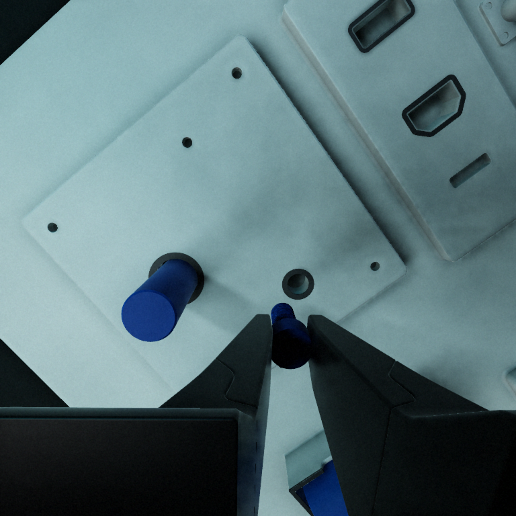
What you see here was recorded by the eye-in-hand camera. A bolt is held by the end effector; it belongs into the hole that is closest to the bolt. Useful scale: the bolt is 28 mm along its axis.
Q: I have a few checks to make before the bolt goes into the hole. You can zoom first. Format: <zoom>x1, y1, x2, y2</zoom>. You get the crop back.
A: <zoom>220, 250, 340, 370</zoom>
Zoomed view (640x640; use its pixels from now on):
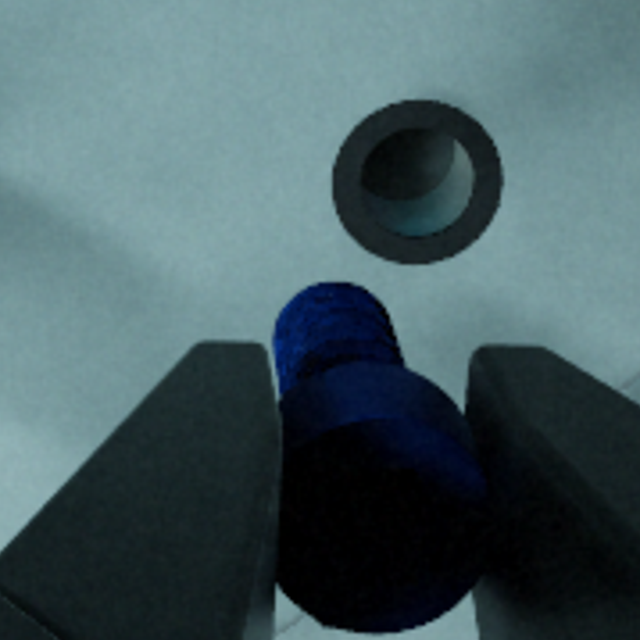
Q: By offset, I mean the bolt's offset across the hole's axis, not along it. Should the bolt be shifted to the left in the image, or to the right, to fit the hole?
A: It should be shifted to the right.
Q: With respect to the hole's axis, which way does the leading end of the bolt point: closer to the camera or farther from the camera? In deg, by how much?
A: 0 degrees
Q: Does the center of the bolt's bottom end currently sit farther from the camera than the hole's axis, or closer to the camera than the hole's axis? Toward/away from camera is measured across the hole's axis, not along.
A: Farther
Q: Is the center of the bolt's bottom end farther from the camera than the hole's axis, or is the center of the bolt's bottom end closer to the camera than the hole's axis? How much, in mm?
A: Farther, 2.3 mm
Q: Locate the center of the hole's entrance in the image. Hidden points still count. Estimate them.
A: (417, 183)
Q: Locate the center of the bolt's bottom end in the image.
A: (331, 334)
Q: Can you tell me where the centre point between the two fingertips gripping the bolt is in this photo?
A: (339, 431)
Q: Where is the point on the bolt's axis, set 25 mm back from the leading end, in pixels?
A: (372, 500)
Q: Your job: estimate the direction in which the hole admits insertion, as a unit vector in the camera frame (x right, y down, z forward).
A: [-0.02, -0.21, 0.98]
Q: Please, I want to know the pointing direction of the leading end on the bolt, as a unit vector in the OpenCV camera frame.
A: [-0.02, -0.21, 0.98]
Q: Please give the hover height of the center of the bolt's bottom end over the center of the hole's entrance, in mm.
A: 18.2 mm
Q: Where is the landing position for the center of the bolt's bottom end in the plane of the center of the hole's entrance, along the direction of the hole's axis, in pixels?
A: (311, 250)
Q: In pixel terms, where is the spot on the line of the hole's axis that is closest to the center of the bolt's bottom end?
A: (453, 259)
